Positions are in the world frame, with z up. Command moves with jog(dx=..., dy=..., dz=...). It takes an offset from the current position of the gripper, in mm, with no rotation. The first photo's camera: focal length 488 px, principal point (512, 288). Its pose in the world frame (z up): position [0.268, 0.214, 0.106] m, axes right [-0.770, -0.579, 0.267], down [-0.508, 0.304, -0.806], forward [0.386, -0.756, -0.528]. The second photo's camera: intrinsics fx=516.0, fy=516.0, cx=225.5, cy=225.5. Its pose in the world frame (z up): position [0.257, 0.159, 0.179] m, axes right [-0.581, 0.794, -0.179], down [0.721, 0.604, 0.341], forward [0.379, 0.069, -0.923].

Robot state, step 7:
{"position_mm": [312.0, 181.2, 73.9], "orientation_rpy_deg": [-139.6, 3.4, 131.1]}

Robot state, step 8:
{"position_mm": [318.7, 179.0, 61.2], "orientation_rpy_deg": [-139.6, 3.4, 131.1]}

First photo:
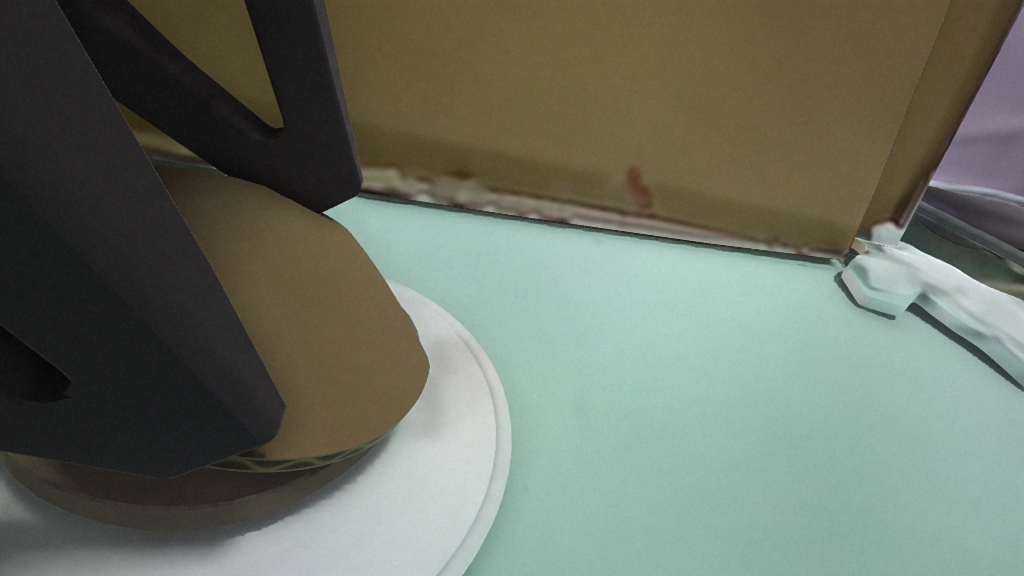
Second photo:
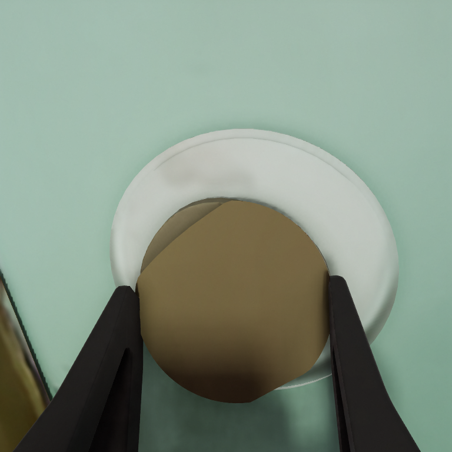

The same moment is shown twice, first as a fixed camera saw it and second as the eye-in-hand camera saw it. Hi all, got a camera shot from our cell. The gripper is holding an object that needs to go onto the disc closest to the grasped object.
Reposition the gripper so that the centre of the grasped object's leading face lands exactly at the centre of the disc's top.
jog(dx=3.4, dy=1.0, dz=-10.0)
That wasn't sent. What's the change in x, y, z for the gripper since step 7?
[6.7, -2.2, -12.7]
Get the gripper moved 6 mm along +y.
jog(dx=0.0, dy=6.0, dz=0.0)
